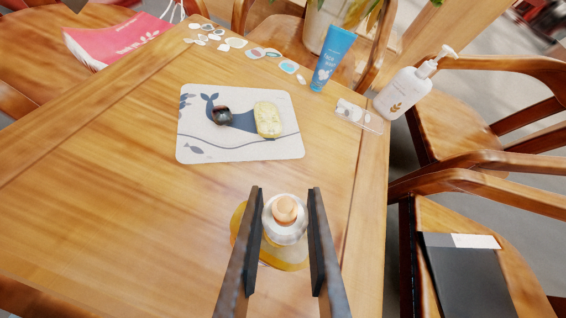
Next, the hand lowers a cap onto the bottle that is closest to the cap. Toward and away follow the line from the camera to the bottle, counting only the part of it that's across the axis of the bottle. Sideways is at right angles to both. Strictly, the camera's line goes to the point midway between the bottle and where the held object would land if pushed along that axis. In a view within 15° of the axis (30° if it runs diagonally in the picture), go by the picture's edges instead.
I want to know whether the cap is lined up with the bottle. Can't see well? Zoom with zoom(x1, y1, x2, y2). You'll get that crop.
zoom(240, 180, 340, 280)
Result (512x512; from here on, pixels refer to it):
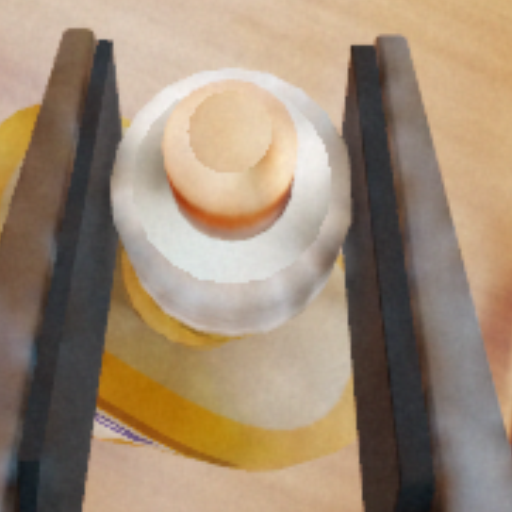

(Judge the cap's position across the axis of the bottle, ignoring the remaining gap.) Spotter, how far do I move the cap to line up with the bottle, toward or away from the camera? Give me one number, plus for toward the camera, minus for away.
+2 mm

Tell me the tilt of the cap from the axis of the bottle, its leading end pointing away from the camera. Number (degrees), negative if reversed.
+11

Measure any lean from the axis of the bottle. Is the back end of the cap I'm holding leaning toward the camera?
Yes.

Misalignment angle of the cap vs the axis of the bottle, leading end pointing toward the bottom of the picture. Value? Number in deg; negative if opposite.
+12
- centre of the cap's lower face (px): [233, 217]
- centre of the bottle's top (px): [223, 245]
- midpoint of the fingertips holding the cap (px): [233, 110]
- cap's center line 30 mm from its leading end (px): [230, 149]
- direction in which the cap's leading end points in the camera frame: [0.02, 0.55, 0.83]
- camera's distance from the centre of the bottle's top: 14.5 cm
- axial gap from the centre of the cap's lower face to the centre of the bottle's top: 5 mm
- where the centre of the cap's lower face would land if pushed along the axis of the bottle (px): [223, 223]
